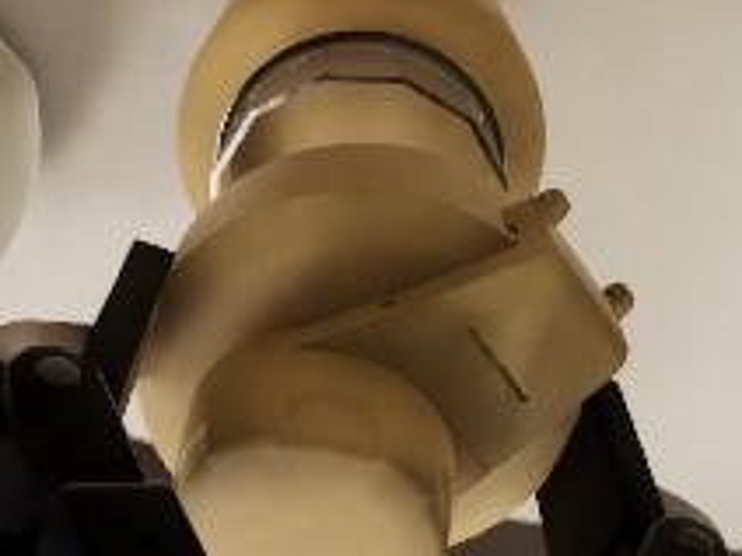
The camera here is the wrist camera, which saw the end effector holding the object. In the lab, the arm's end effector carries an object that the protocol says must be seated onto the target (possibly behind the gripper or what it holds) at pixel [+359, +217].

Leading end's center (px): [363, 332]
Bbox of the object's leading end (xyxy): [163, 141, 567, 490]
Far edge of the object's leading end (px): [358, 491]
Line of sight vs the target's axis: 25°
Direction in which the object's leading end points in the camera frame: [0.06, -0.28, 0.96]
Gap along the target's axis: 44.1 mm
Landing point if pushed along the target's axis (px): [365, 223]
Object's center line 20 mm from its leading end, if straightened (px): [361, 399]
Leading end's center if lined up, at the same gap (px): [355, 325]

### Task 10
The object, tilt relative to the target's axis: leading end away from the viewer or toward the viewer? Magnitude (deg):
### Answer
1° away

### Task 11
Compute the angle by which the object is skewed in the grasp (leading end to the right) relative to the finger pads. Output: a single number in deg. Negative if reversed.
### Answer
1

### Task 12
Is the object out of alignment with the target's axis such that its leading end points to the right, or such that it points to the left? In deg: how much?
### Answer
1° right

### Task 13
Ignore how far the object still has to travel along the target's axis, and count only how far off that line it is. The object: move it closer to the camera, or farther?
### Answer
Closer
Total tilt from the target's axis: 2°
